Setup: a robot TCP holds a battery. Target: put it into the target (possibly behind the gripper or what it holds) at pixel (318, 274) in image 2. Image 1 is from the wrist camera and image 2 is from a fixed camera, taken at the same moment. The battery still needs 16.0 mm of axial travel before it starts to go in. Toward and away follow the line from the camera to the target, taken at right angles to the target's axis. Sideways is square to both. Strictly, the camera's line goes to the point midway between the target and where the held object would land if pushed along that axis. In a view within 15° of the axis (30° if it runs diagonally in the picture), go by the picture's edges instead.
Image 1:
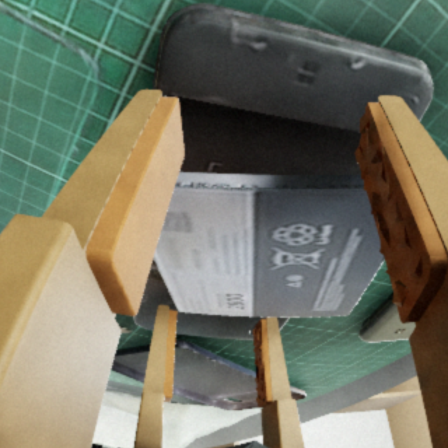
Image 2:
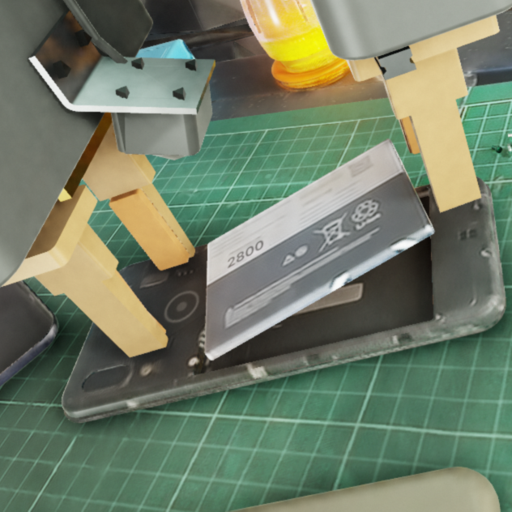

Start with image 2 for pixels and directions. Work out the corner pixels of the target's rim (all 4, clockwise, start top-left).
x=227, y=240, x=429, y=185, x=434, y=319, x=191, y=376
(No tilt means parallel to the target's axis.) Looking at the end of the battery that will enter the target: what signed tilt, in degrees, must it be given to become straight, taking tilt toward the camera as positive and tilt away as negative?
-6°
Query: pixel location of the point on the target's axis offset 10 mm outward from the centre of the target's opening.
x=306, y=254
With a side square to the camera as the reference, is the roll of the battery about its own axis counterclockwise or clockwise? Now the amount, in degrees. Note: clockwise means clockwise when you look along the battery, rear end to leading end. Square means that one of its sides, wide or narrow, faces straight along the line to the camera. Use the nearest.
clockwise, 15°
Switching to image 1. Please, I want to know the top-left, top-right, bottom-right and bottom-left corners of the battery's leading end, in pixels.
x=124, y=162, x=423, y=172, x=348, y=307, x=179, y=302
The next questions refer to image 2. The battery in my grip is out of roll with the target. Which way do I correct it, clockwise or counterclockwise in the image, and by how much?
Clockwise, by 14°.
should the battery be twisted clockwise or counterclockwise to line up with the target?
clockwise
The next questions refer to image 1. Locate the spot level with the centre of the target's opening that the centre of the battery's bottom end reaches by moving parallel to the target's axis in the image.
x=263, y=216
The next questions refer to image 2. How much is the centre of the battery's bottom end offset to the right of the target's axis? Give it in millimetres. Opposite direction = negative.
3.5
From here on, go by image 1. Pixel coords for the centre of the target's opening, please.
x=252, y=225
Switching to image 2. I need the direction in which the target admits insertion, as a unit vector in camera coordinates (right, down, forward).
[0.34, 0.79, 0.50]
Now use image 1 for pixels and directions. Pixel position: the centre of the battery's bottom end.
x=268, y=261
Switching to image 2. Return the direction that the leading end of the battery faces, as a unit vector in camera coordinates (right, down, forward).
[0.48, 0.77, 0.43]
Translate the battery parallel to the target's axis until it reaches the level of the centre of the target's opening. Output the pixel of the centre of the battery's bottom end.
x=331, y=276
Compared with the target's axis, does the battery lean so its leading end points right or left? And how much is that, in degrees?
right, 6°
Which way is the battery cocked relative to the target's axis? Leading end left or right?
right
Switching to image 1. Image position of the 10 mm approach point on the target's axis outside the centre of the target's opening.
x=253, y=252
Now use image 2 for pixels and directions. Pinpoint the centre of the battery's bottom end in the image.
x=312, y=242
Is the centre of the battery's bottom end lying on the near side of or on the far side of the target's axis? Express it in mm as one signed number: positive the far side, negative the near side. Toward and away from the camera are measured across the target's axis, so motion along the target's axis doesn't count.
-4.2
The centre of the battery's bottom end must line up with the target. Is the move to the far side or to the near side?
far side
